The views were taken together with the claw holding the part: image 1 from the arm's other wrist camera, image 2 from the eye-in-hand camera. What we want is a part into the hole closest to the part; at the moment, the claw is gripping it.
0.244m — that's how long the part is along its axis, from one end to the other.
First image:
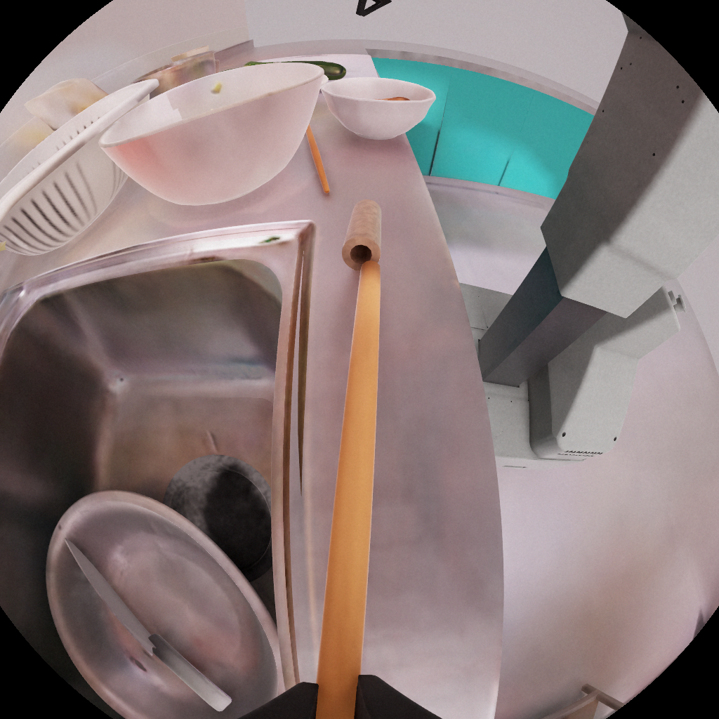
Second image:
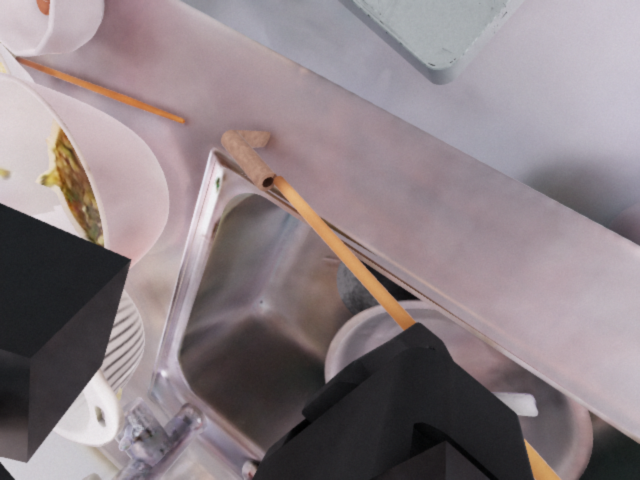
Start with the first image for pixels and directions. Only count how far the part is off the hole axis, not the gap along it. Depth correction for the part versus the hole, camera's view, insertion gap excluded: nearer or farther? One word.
nearer
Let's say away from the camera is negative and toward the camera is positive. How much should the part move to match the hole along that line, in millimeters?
+4.0 mm
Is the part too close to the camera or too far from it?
Too far
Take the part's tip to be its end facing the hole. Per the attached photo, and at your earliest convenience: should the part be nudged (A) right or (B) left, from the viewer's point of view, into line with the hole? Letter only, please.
B
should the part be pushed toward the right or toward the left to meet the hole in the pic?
toward the left
